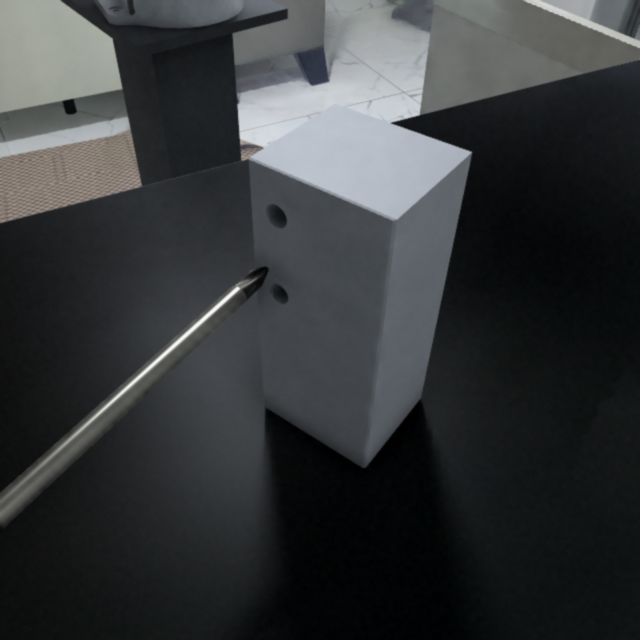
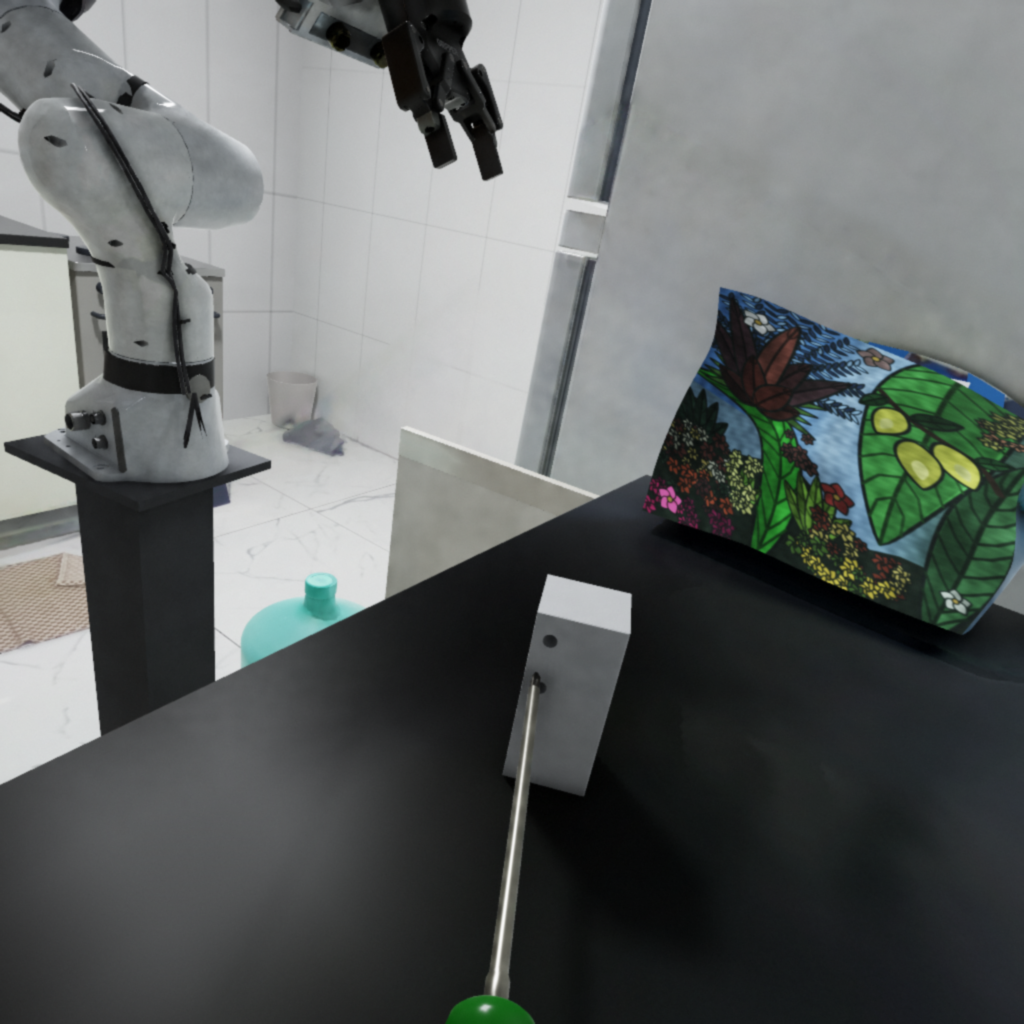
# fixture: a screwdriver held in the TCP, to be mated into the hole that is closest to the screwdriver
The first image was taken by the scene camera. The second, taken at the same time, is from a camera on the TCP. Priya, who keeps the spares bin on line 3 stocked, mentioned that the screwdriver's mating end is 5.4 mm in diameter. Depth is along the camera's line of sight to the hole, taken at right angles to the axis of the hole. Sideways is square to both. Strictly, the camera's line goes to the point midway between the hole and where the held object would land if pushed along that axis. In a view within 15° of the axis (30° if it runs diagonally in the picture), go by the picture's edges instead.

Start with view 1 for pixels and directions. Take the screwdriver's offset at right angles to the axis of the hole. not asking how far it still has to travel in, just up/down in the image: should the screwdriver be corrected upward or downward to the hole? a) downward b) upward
a
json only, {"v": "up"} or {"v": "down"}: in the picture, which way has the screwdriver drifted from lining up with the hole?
{"v": "up"}
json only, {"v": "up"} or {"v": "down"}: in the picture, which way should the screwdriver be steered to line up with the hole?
{"v": "down"}
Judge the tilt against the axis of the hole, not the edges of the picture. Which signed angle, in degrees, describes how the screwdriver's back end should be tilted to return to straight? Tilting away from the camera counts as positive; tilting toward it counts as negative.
+3°
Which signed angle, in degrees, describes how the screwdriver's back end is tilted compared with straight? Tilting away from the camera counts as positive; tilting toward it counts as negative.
-3°
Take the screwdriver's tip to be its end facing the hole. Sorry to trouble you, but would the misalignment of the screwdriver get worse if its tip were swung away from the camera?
Yes
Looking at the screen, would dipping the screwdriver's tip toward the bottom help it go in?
Yes
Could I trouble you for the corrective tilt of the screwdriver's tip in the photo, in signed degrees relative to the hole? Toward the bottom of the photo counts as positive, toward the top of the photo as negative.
+3°
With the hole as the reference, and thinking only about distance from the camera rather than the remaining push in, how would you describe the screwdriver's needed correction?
Further from the camera
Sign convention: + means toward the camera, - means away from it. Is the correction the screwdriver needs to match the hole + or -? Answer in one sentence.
The correction is -.
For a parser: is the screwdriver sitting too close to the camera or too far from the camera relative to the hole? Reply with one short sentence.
It is too close to the camera.
